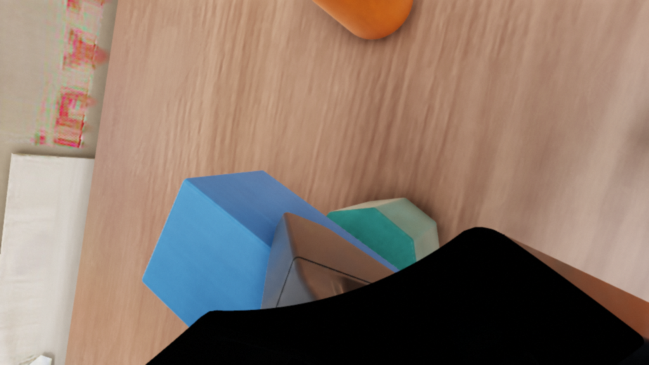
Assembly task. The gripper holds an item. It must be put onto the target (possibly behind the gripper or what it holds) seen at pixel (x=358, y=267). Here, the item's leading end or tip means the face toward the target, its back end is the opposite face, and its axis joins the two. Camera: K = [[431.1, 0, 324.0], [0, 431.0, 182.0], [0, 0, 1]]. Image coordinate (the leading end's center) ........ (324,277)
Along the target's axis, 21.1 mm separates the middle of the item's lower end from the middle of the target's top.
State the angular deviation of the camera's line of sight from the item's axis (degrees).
31 degrees
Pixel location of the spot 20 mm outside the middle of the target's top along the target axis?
(332,284)
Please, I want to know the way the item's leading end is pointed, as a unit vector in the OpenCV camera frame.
[0.44, -0.09, 0.89]
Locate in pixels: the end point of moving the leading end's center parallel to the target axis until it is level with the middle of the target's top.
(352,260)
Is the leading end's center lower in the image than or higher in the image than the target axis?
higher
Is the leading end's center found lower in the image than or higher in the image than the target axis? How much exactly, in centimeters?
higher, 0.21 cm
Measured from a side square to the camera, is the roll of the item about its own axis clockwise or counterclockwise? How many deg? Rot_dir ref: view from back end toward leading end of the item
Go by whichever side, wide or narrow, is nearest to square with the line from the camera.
counterclockwise, 24 degrees
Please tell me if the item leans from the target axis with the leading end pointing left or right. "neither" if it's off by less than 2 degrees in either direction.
right
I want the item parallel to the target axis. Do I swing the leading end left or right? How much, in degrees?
left, 3 degrees
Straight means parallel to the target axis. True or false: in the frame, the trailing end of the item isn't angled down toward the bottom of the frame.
False
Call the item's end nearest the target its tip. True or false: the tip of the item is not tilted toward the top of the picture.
False
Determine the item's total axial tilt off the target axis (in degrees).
4 degrees
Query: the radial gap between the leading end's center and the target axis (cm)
0.27 cm
